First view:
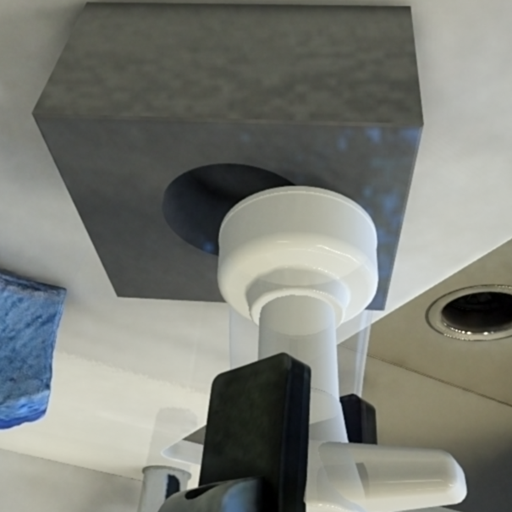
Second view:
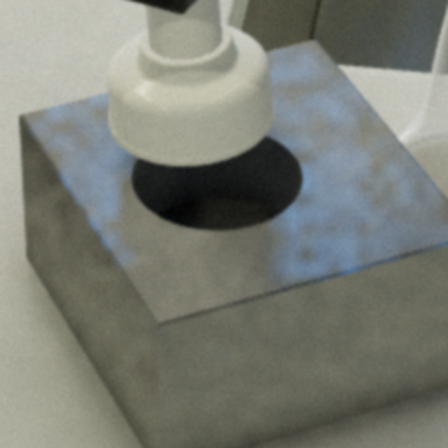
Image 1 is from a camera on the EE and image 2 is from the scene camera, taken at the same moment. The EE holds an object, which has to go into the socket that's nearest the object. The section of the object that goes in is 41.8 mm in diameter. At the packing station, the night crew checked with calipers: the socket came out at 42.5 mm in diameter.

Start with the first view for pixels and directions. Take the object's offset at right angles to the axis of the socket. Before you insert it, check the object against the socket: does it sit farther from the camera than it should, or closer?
Closer

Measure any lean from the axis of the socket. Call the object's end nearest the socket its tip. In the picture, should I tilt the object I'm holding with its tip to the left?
No

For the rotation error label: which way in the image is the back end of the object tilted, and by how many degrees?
Right, 2°

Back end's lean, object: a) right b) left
a

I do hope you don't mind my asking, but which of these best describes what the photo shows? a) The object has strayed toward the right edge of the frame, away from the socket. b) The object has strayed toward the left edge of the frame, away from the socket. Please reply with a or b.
a

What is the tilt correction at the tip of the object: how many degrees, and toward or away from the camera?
3° toward the camera
